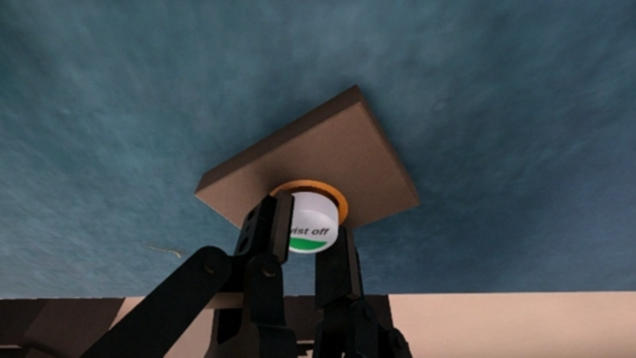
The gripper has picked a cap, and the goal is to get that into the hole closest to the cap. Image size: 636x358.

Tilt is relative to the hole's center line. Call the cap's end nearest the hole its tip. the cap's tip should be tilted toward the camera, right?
yes
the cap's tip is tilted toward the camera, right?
no
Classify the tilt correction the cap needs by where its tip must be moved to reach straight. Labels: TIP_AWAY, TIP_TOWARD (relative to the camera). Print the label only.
TIP_TOWARD
